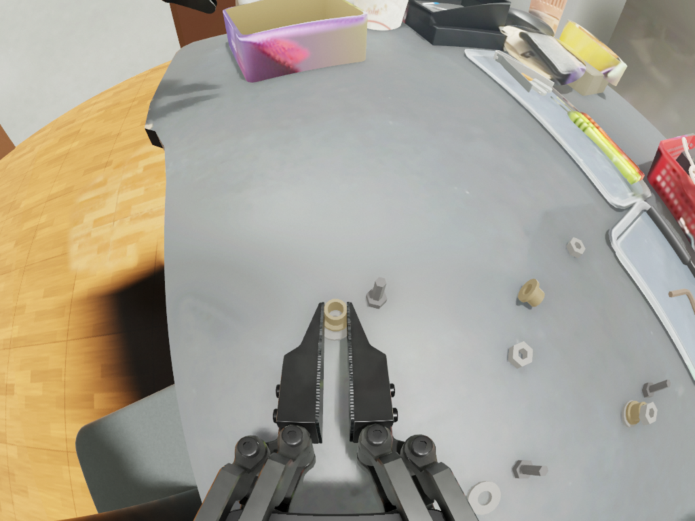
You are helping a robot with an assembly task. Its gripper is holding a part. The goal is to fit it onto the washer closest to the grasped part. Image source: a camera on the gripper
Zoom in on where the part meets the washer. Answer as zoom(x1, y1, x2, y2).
zoom(290, 250, 390, 350)
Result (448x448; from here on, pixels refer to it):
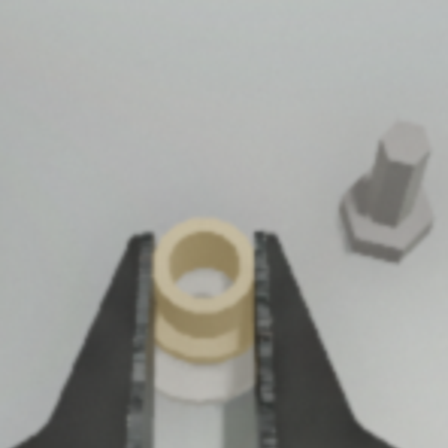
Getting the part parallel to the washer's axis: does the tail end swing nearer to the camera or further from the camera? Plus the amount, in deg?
2 degrees nearer
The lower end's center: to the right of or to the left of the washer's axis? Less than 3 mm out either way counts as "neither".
neither
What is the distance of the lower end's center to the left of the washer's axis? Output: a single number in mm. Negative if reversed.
-1
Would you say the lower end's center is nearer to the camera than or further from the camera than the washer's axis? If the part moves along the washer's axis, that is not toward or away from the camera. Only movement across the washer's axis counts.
further
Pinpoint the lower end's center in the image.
(204, 299)
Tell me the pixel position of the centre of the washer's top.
(199, 325)
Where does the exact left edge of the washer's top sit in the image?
(120, 325)
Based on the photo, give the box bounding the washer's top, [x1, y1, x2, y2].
[121, 253, 277, 400]
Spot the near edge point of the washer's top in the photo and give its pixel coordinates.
(199, 400)
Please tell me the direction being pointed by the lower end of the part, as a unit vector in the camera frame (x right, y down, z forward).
[-0.03, 0.53, 0.85]
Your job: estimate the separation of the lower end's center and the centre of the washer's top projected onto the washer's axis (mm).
1
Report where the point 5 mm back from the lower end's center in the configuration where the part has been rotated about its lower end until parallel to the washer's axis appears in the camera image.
(204, 282)
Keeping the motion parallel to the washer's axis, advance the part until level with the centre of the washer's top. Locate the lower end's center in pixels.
(204, 304)
